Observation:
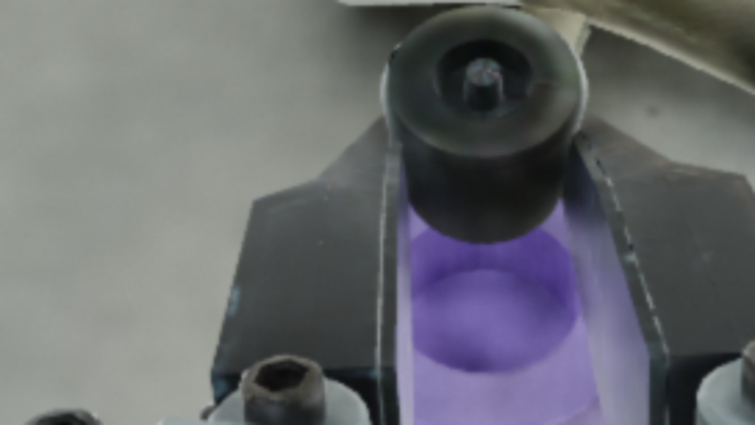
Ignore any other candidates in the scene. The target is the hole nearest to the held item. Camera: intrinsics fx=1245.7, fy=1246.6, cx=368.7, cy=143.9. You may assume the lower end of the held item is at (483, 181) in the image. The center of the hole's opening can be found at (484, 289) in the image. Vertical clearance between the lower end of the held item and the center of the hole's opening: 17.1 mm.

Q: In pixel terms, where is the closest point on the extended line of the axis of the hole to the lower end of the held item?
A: (482, 199)
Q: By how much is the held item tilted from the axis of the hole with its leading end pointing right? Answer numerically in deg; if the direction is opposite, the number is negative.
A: -1
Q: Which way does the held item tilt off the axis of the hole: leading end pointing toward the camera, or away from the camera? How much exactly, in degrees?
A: away, 7°
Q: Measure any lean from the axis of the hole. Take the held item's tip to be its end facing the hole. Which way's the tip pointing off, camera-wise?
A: Away from the camera.
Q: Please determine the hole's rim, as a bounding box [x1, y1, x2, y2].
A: [387, 213, 581, 373]
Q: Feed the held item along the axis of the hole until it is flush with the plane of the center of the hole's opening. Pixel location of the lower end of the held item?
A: (485, 271)
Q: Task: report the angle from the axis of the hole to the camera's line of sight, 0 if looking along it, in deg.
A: 35°
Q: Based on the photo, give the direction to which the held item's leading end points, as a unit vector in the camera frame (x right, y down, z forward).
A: [0.07, 0.57, 0.82]
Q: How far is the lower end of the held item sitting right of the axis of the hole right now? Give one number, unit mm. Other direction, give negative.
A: 0.2
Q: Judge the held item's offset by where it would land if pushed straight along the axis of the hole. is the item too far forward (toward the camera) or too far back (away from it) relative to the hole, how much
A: too far back, 2.6 mm
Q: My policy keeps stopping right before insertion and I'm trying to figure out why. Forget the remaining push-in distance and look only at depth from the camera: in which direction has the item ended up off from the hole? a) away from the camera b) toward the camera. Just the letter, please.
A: a
